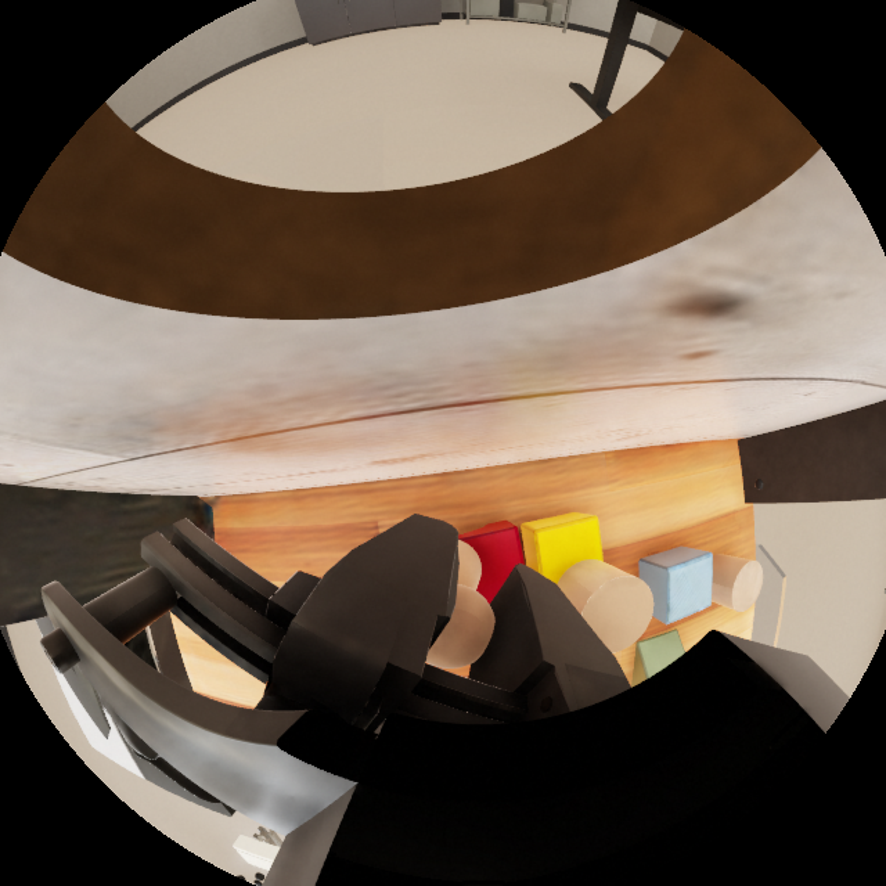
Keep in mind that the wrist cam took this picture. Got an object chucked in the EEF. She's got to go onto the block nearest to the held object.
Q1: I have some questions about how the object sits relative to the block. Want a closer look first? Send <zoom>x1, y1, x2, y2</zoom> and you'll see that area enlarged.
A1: <zoom>290, 400, 600, 710</zoom>
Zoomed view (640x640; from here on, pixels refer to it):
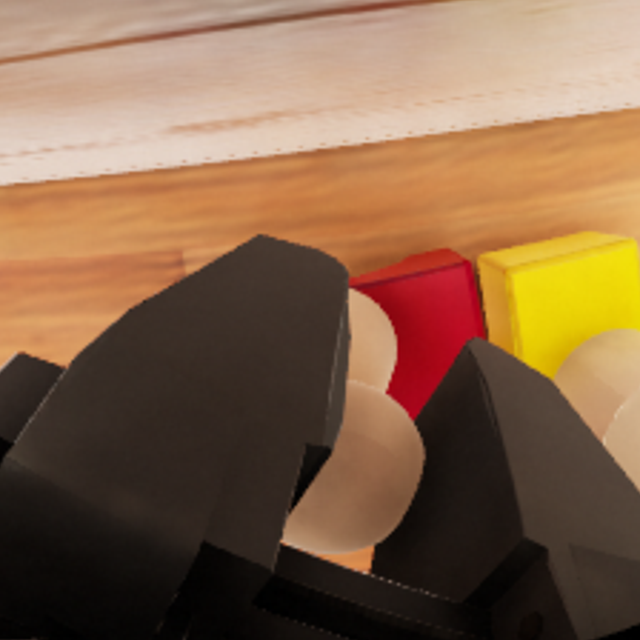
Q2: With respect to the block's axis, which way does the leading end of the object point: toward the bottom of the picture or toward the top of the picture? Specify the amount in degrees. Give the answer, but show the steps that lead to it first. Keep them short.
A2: Leading end at (328, 350)
50 mm back along its center line: (332, 465)
If it were straight, that would be at (318, 454)
The difference has a component of 10.8 px toward the bottom of the picture
At about 8.05 px/mm, that's 10.8 / 8.05 = 1.3 mm
Its back end leans asin(1.3 / 50) = 1° that way, so its leading end points toward the top of the picture
Final answer: 1 degree up
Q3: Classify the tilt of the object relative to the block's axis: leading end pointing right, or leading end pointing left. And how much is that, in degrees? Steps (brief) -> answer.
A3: Leading end at (328, 350)
50 mm back along its center line: (332, 465)
If it were straight, that would be at (318, 454)
The difference has a component of 13.9 px right
At about 9.18 px/mm, that's 13.9 / 9.18 = 1.5 mm
Its back end leans asin(1.5 / 50) = 2° that way, so its leading end points left
Final answer: 2 degrees left
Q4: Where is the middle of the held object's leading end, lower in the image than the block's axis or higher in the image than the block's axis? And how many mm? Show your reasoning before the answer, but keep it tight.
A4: Leading end at (328, 350), block at (330, 367)
Gap along the axis ≈ 5.4 mm
Pushed straight on, it lands at (329, 343)
Its miss has a component of 24.2 px toward the top of the picture
Scale that way ≈ 5.04 px/mm
Offset = 24.2 / 5.04 = 4.8 mm
Final answer: 4.8 mm higher
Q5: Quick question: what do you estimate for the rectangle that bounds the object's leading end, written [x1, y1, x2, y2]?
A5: [261, 285, 396, 412]
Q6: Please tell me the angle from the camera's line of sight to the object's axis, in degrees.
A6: 15
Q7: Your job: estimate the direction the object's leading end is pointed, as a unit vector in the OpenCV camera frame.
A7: [0.01, 0.12, 0.99]
